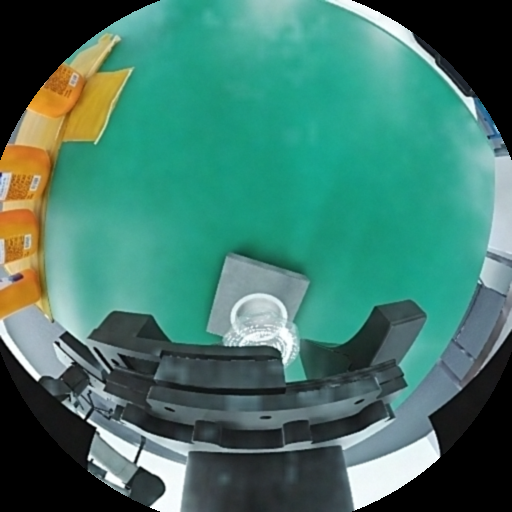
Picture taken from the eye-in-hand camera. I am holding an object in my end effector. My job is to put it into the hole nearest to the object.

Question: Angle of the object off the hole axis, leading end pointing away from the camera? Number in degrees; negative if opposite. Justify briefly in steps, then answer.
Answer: If it were straight, the object would be seen about 33° from end-on
It's seen about 33° from end-on
Its tail end leans 33 - 33 = 0°
=> 0
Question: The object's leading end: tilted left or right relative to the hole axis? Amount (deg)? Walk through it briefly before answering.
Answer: Leading end at (260, 324)
30 mm back along its center line: (261, 342)
If it were straight, that would be at (261, 342)
The difference has a component of 0.1 px right
At about 1.17 px/mm, that's 0.1 / 1.17 = 0.1 mm
Its tail end leans asin(0.1 / 30) = 0° that way
=> 0 degrees
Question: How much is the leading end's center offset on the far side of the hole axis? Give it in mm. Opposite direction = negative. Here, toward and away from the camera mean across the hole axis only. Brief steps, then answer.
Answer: Leading end at (260, 324), hole at (259, 319)
Gap along the axis ≈ 6.4 mm
Pushed straight in, it lands at (260, 320)
Its miss has a component of 1.8 px away from the camera
Scale that way ≈ 0.82 px/mm
Offset = 1.8 / 0.82 = 2.2 mm
=> 2.2
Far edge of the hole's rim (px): (260, 337)
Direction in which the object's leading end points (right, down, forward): [-0.02, -0.21, 0.98]
